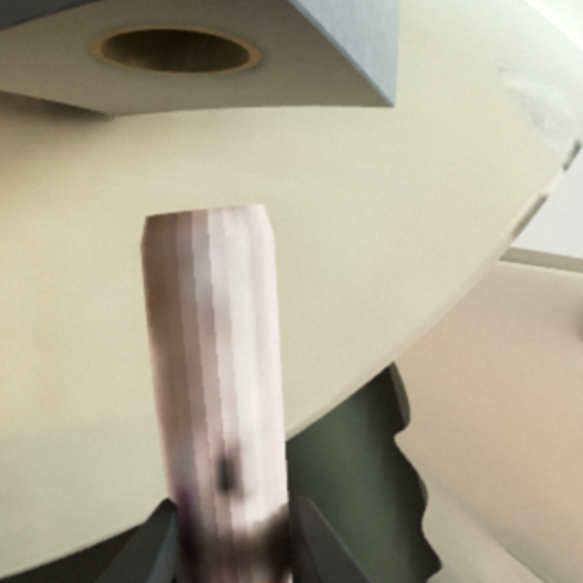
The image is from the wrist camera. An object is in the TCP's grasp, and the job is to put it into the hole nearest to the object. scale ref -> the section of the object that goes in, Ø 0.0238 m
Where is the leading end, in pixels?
[204, 209]
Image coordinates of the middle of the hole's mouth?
[174, 53]
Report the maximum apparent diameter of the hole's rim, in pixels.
150 px
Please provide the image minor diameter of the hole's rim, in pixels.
43 px
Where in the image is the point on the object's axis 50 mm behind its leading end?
[230, 472]
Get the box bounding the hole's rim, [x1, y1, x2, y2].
[100, 29, 249, 72]
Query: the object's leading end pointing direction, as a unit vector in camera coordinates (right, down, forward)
[-0.08, -0.95, -0.29]
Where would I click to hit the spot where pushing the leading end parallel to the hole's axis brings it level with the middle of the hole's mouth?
[216, 53]
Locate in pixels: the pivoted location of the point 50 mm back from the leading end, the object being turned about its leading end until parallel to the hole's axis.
[192, 474]
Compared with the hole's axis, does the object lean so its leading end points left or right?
left
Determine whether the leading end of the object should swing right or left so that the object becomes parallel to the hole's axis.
right
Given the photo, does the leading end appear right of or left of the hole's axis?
right
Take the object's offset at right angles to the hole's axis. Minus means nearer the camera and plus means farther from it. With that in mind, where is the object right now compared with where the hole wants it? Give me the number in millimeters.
-1.7 mm
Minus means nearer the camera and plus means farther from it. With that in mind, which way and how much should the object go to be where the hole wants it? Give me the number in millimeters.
+1.7 mm
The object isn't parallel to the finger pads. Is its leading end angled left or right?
left
